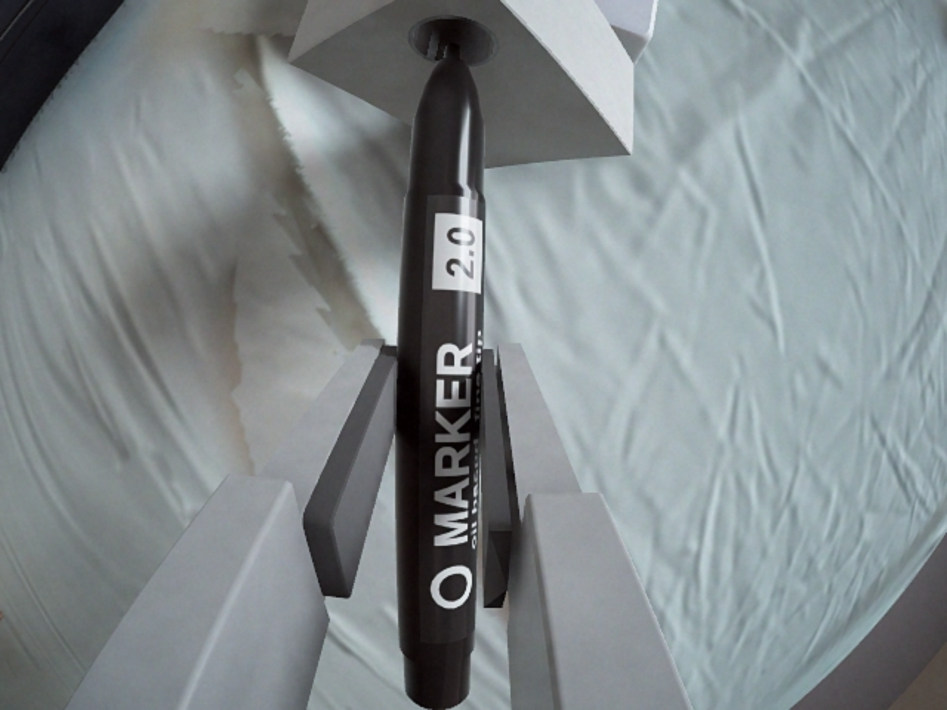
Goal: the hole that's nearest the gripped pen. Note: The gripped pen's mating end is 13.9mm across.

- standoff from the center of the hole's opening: 0.3 mm
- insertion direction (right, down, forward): [0.13, -0.99, -0.04]
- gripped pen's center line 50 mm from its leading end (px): [442, 265]
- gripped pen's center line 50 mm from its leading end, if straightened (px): [415, 266]
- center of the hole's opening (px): [453, 43]
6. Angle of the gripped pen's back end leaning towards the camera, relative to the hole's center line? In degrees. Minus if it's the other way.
5
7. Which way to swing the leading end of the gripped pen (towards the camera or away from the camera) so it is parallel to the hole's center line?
towards
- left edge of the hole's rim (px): [412, 37]
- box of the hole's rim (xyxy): [412, 18, 494, 65]
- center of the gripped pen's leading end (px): [453, 43]
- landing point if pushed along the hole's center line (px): [453, 42]
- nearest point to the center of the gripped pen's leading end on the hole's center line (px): [453, 44]
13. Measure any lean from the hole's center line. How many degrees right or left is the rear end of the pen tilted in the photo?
5° right.
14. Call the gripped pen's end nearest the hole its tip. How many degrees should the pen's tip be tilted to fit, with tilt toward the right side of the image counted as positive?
5°
